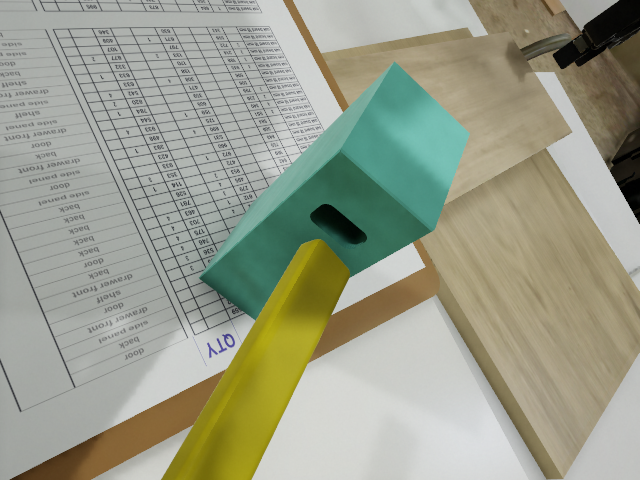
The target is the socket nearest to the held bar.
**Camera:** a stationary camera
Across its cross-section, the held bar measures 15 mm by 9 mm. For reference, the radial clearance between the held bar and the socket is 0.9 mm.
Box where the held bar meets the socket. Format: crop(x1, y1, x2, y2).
crop(120, 130, 460, 470)
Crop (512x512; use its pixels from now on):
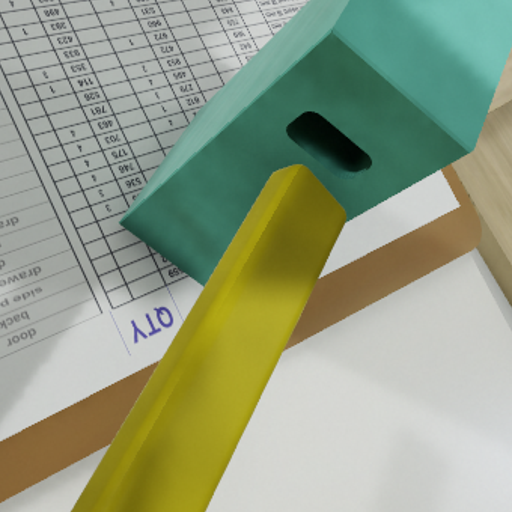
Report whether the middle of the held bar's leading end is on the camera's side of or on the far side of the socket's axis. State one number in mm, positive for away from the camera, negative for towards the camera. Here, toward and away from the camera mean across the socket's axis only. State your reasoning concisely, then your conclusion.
Leading end at [312, 190], socket at [328, 146]
Gap along the axis ≈ 12.3 mm
Pushed straight in, it lands at [337, 144]
Its miss has a component of 6.1 px towards the camera
Scale that way ≈ 3.42 px/mm
Offset = 6.1 / 3.42 = 1.8 mm
Answer: -1.8
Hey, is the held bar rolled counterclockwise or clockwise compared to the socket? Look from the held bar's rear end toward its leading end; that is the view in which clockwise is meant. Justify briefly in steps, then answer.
Across its leading end, its midline runs from [287, 162] to [337, 217]
Matched to the socket, that would run from [282, 165] to [342, 215]
So it's rolled about 13° clockwise
Answer: Clockwise
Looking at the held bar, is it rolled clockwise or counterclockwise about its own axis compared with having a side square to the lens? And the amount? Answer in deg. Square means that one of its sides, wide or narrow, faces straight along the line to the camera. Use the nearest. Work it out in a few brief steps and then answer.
Across its leading end, its midline runs from [287, 162] to [337, 217]
Square to the camera, that would run from [277, 171] to [348, 209]
So it's rolled about 31° clockwise
Answer: Clockwise, 31°
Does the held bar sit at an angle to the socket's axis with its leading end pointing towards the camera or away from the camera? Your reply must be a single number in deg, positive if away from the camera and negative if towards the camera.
1
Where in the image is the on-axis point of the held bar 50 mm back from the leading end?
[177, 441]
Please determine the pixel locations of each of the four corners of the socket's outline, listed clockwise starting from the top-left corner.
[280, 130], [310, 106], [378, 163], [345, 183]
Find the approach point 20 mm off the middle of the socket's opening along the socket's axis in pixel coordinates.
[287, 223]
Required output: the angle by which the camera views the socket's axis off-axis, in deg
50°
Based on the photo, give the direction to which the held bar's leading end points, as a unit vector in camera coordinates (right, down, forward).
[0.39, -0.68, 0.62]
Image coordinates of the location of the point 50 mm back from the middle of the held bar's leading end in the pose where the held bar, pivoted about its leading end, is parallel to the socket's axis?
[179, 443]
